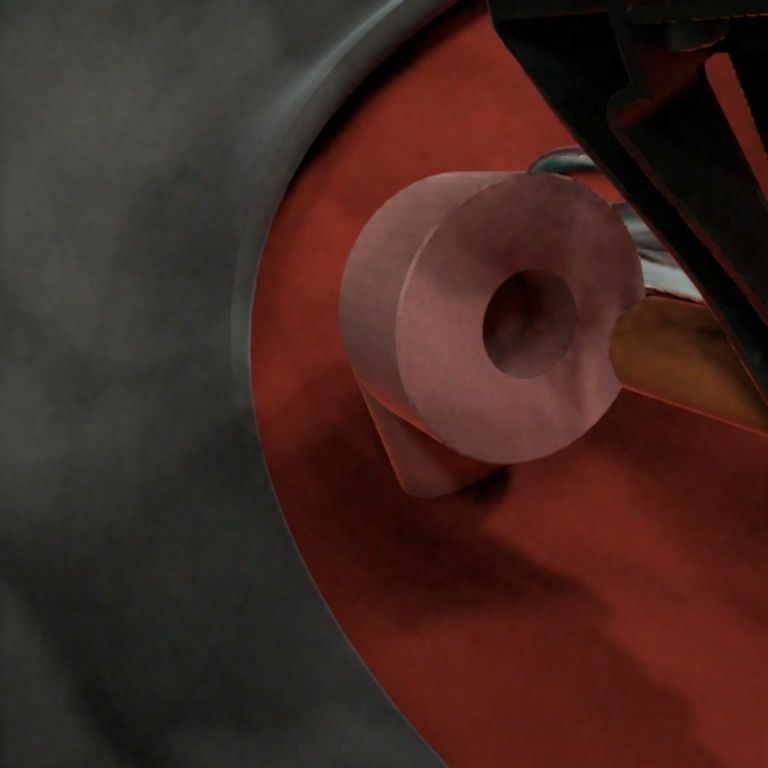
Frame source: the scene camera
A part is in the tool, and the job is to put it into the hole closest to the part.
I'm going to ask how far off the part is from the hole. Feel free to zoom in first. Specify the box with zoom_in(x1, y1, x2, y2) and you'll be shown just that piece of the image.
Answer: zoom_in(418, 140, 768, 490)
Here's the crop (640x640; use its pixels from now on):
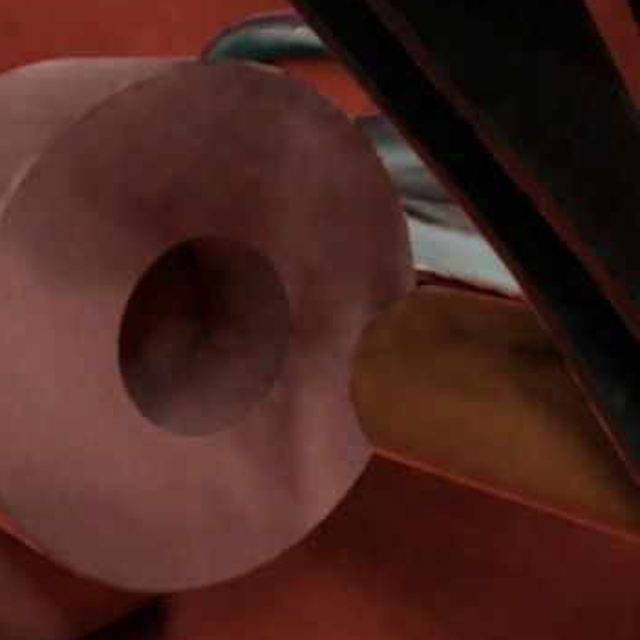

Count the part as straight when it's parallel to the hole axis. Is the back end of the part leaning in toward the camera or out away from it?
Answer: away

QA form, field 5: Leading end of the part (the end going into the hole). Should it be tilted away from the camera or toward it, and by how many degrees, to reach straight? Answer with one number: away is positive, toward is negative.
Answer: 20°

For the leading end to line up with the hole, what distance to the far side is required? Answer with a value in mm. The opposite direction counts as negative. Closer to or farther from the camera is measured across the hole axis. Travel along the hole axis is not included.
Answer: -5.2

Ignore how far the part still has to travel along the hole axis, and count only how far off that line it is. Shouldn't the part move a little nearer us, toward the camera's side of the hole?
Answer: Yes
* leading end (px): (371, 360)
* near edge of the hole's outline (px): (122, 314)
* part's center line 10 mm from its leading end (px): (470, 388)
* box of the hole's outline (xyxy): [117, 234, 290, 436]
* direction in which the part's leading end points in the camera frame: [-0.67, -0.28, 0.68]
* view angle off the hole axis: 36°
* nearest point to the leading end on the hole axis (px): (321, 371)
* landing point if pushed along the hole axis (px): (252, 328)
